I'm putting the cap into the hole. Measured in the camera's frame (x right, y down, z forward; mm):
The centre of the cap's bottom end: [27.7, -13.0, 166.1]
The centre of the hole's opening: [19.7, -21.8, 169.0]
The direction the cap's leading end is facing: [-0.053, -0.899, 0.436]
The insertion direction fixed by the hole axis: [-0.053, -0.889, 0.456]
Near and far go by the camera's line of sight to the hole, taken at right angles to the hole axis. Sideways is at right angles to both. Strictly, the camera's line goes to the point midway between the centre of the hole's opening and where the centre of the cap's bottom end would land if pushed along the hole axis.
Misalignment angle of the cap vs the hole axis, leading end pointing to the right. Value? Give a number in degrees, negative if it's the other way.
0
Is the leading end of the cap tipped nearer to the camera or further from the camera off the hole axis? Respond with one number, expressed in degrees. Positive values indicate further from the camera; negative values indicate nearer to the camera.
-1
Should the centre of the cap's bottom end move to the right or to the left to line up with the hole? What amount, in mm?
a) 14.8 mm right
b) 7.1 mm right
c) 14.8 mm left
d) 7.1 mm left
d
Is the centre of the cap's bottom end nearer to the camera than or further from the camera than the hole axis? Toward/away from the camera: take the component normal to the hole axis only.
Further
